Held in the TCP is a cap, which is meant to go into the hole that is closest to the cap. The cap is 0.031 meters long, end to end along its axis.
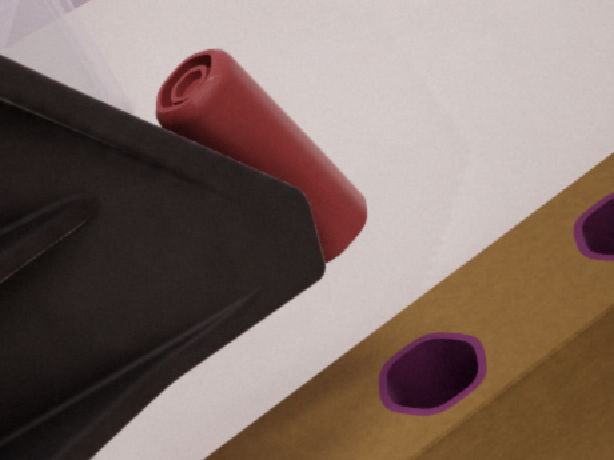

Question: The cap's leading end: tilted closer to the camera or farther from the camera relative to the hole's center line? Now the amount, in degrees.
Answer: 1.3 degrees farther

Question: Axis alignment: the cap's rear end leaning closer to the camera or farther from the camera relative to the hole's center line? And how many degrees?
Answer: 1.3 degrees closer

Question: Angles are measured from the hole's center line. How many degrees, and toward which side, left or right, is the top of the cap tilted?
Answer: 14.0 degrees, left

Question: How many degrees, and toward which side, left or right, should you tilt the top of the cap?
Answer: 14.0 degrees, right

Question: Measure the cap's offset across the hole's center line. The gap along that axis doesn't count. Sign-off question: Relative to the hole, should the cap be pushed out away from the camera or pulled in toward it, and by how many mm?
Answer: In toward the camera, 2.2 mm

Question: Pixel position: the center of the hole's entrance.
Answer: (431, 372)

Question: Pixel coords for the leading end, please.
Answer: (331, 230)

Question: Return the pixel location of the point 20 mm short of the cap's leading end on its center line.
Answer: (239, 136)

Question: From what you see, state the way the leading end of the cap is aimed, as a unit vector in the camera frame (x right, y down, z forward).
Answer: [0.64, 0.53, 0.56]

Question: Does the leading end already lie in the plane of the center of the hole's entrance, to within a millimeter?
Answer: No

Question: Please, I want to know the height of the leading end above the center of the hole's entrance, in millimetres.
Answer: 29.2

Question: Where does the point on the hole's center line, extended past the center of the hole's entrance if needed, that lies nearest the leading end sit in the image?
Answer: (359, 226)

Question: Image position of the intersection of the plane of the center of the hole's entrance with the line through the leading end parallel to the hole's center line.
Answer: (404, 374)
